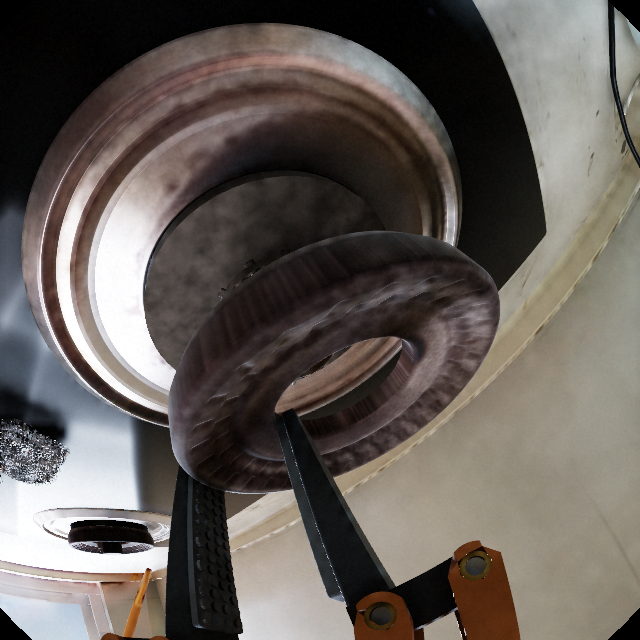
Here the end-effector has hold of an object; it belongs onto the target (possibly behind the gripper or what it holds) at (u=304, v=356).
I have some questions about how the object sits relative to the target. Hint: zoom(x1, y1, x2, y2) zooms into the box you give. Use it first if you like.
zoom(100, 190, 490, 580)
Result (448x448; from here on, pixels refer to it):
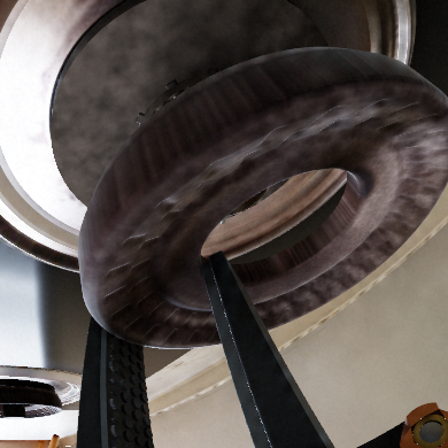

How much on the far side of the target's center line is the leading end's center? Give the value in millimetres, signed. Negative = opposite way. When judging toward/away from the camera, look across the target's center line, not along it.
10.1

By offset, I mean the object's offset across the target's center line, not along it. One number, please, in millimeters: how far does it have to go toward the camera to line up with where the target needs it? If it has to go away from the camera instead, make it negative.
+10.1 mm

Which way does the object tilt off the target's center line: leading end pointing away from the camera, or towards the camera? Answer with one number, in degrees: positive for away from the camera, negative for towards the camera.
1

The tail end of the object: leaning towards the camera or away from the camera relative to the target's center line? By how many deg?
towards, 1 deg

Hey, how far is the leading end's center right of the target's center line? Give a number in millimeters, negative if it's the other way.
7.4

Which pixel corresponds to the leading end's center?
(275, 215)

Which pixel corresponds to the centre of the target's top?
(234, 191)

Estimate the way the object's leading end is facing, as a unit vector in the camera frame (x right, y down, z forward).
[-0.39, -0.63, 0.67]

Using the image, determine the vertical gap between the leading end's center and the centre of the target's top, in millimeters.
8.8 mm

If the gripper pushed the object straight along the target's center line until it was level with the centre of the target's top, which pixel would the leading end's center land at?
(263, 196)

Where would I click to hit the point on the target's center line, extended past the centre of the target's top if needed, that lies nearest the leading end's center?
(245, 212)
